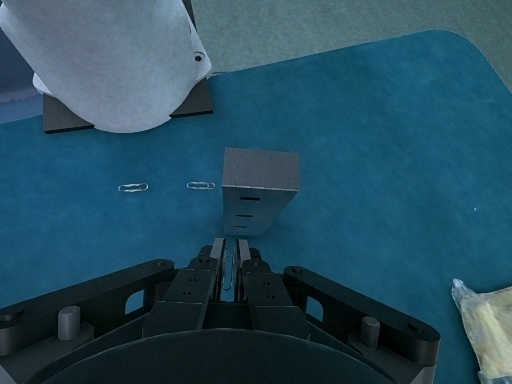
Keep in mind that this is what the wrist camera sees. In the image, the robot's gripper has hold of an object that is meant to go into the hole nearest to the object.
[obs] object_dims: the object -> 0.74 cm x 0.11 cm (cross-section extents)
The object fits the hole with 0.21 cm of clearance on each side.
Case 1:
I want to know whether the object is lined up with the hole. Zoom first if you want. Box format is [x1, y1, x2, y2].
[180, 190, 290, 300]
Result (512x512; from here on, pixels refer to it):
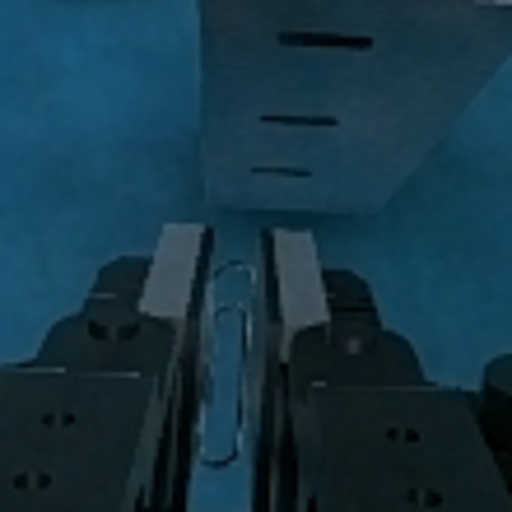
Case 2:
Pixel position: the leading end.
(234, 261)
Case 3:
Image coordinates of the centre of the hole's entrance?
(298, 120)
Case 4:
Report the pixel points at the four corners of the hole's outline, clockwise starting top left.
(259, 114), (340, 118), (336, 126), (258, 122)
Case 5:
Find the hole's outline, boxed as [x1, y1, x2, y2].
[258, 114, 340, 126]
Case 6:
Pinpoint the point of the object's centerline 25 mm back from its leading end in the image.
(221, 445)
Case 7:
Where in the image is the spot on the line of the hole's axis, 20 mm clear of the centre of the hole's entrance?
(292, 259)
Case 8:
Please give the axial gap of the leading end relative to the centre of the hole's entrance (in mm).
20.7 mm
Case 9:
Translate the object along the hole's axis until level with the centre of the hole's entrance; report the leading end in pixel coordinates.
(243, 117)
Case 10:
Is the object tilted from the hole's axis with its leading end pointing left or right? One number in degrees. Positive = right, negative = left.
0
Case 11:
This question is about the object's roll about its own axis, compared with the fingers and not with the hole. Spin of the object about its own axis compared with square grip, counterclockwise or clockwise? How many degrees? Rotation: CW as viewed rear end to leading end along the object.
Can't tell exactly from this view: probably between 0° and 41° counterclockwise. I'd look again from closer, or from another side.
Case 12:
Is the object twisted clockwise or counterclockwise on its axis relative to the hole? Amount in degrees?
Unclear from this view: probably between 15° clockwise and 26° counterclockwise. A closer look or another angle would help.
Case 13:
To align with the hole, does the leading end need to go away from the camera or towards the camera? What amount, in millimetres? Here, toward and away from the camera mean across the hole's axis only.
Can't tell exactly from this view: somewhere between 5.0 mm towards and 8.0 mm away. A closer look or another angle would help.
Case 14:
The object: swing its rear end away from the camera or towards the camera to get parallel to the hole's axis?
away
